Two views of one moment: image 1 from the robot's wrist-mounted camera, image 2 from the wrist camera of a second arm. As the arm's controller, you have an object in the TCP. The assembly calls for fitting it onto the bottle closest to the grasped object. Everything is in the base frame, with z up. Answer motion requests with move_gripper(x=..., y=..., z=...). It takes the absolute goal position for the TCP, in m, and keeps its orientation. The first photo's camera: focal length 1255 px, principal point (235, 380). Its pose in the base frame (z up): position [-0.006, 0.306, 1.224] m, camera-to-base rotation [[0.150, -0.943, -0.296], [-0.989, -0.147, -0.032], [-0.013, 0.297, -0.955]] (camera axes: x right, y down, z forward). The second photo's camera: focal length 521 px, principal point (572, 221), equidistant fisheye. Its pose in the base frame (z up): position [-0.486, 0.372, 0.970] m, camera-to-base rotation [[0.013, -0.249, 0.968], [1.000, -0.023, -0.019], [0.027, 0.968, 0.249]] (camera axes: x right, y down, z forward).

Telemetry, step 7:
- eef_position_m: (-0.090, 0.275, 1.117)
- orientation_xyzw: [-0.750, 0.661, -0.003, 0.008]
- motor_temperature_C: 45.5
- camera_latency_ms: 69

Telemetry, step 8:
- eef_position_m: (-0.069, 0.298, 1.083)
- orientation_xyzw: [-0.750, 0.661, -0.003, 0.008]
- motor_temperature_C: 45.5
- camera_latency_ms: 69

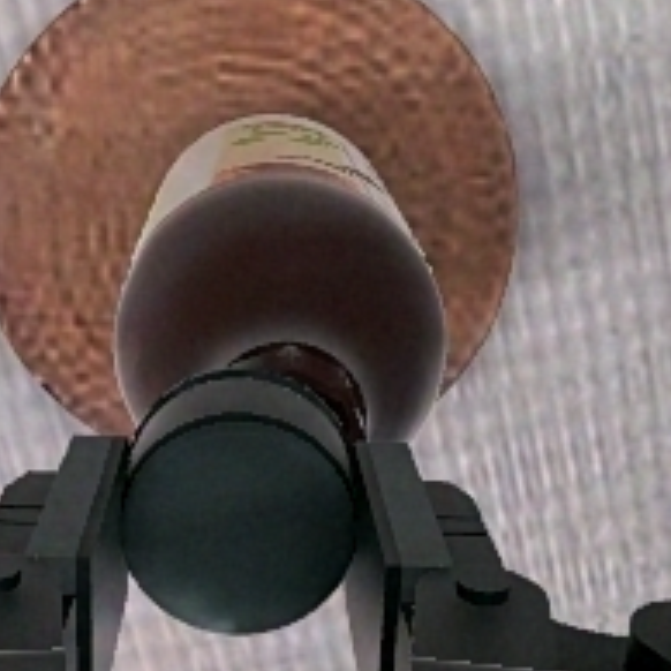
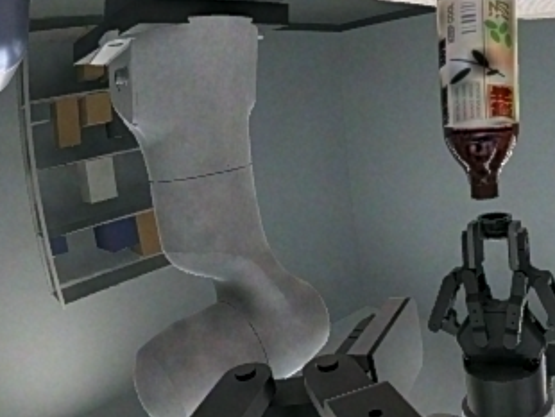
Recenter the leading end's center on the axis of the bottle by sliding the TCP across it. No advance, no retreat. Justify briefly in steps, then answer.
Now at (-0.069, 0.298, 1.083)
Move by (-0.001, -0.007, 0.000)
x: -0.069 - 0.001 = -0.070
y: 0.298 - 0.007 = 0.291
z: 1.083 + 0.000 = 1.083
Answer: move_gripper(x=-0.070, y=0.291, z=1.083)
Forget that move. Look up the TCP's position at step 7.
(-0.090, 0.275, 1.117)
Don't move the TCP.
move_gripper(x=-0.069, y=0.298, z=1.083)
